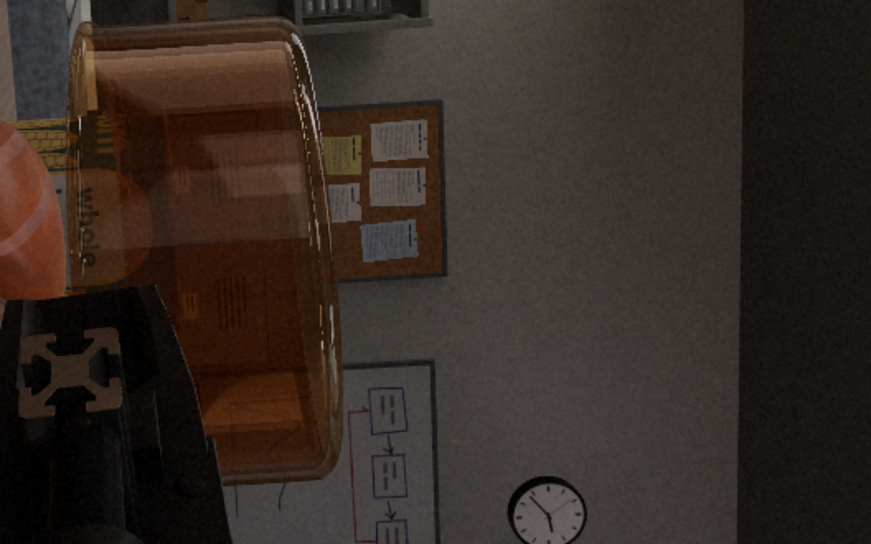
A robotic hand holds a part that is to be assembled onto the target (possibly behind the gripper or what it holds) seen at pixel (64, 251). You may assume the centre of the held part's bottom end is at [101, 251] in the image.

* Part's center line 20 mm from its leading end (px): [210, 244]
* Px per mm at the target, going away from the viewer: 0.3
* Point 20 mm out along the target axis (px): [174, 244]
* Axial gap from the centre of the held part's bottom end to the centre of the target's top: 7 mm
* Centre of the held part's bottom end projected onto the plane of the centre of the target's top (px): [64, 253]
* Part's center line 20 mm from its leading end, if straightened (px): [210, 244]
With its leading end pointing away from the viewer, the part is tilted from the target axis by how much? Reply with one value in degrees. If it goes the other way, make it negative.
5
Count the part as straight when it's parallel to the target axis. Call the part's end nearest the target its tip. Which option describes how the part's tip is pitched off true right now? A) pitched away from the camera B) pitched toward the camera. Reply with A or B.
A
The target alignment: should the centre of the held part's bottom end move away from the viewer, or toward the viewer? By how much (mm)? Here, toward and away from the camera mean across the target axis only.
Unclear from this view: probably between 10 mm toward and 10 mm away. I'd look again from closer, or from another side.
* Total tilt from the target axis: 5°
